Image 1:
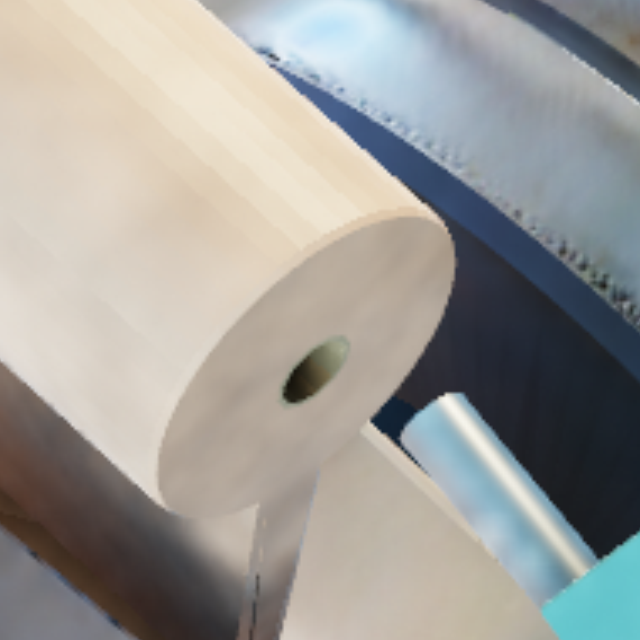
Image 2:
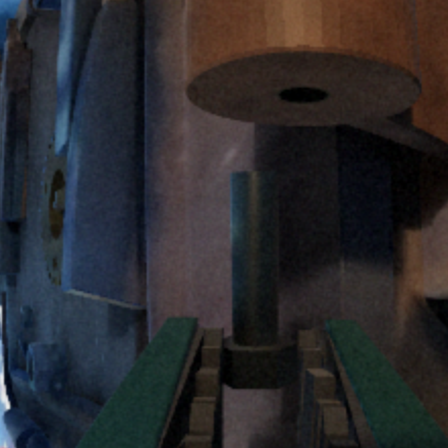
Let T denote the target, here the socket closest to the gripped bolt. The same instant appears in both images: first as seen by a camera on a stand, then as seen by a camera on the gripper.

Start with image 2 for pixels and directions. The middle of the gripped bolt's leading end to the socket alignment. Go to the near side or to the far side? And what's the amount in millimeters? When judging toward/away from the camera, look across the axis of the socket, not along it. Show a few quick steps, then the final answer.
Image 2: leading end at (254, 172), socket at (303, 95)
Image 1: leading end at (431, 418), socket at (314, 372)
Let g be the gap along the axis, d the offset away from image 2's camera, and s the offset to the right in image 2
s ≈ -6.5 mm
In image 2 it looks 9.8 mm out along the axis: 0.94 g + 0.33 d + 0.01 s = 9.8
In image 1 it looks -3.3 mm across the axis (down is positive): 0.97 d - 0.25 s = -3.3
Solving: g = 12.3 mm, d = -5.1 mm
Answer: far side, 5.1 mm
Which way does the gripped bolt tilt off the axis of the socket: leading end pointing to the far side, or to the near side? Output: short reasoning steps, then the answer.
If it were straight, the gripped bolt would be seen about 78° from end-on
It's seen about 87° from end-on
Its tail end leans 87 - 78 = 9° to the far side, so its leading end points to the near side
Answer: near side
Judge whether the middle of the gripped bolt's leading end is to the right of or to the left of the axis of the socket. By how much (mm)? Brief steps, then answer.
Leading end at (254, 172), socket at (303, 95)
Gap along the axis ≈ 12.2 mm
Pushed straight in, it lands at (253, 82)
Its miss has a component of 49.9 px left
Scale that way ≈ 7.66 px/mm
Offset = 49.9 / 7.66 = 6.5 mm
Answer: left, 6.5 mm
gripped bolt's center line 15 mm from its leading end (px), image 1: (557, 570)
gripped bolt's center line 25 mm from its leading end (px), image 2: (255, 363)
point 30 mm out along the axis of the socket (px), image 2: (305, 311)
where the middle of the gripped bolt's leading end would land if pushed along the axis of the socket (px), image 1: (314, 312)
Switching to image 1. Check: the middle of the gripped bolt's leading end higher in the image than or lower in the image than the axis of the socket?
higher
